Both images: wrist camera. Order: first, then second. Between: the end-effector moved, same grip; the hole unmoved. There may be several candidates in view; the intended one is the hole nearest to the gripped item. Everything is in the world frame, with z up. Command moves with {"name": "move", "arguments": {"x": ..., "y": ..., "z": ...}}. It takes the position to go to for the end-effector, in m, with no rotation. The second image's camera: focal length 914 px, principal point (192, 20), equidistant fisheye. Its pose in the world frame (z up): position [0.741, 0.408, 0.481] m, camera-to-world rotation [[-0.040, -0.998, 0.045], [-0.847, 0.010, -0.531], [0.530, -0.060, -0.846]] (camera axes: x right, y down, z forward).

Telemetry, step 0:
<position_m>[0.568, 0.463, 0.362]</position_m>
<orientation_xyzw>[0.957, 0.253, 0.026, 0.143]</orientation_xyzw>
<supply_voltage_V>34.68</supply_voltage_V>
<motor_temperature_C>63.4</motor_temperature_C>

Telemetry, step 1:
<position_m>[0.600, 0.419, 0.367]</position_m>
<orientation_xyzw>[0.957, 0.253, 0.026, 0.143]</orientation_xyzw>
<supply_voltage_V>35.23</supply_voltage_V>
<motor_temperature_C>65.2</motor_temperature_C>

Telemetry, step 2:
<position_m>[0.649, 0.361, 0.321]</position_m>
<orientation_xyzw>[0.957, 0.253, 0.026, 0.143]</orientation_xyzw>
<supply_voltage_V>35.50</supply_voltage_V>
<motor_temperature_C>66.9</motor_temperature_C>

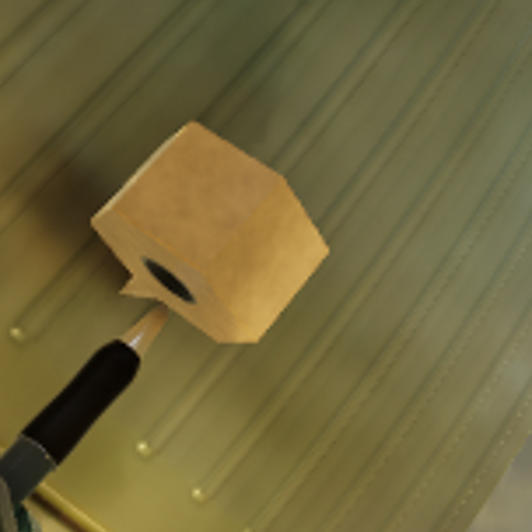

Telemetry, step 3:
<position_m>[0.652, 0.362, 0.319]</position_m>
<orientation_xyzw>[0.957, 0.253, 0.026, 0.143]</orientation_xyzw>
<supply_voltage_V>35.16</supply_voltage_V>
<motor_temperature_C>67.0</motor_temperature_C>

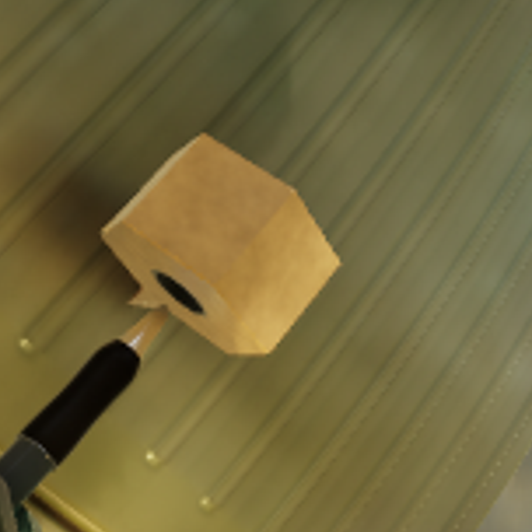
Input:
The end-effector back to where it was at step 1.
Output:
{"name": "move", "arguments": {"x": 0.600, "y": 0.419, "z": 0.367}}
